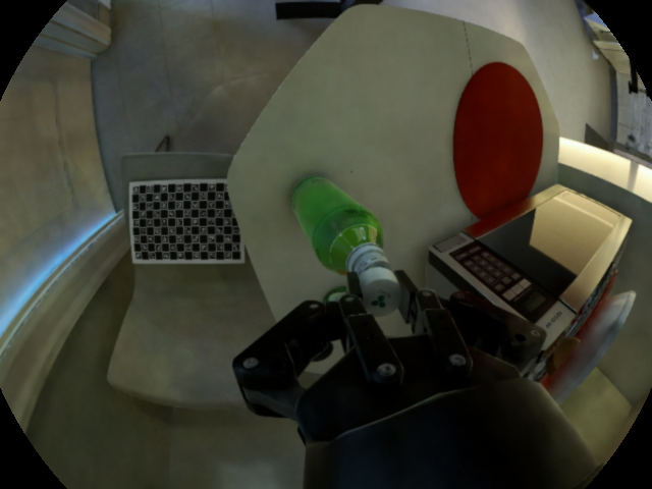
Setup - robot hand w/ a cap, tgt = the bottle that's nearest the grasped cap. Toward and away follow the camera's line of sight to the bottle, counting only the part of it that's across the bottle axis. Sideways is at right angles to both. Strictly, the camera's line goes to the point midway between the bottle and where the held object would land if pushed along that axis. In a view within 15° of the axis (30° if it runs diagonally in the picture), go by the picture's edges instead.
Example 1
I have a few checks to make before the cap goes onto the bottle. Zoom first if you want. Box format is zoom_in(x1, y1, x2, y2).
zoom_in(310, 230, 420, 340)
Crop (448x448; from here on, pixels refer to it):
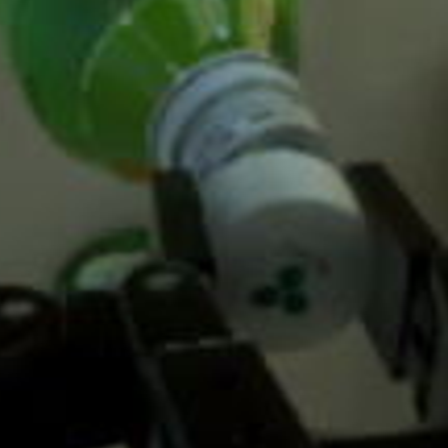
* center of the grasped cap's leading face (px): [270, 227]
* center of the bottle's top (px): [273, 184]
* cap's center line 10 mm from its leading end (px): [280, 257]
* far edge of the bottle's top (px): [301, 222]
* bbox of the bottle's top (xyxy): [210, 124, 334, 240]
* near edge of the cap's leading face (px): [225, 162]
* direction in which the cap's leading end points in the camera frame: [0.02, -0.34, 0.94]
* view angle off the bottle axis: 44°
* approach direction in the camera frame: [-0.27, -0.44, 0.85]
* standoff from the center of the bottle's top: 9.4 mm
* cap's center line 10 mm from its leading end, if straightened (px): [296, 262]
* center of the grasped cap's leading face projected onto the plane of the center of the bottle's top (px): [248, 196]
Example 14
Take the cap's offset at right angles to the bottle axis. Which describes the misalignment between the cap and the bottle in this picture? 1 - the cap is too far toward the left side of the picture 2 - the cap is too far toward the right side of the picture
1
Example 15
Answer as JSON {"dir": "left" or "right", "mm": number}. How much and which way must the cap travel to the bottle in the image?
{"dir": "right", "mm": 4.9}
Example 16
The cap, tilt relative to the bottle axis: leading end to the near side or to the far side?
far side
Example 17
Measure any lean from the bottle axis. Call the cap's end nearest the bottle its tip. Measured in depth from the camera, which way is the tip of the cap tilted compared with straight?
Away from the camera
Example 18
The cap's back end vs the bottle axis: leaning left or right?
left
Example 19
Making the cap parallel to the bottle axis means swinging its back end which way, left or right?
right
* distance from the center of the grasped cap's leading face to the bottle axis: 5.1 mm
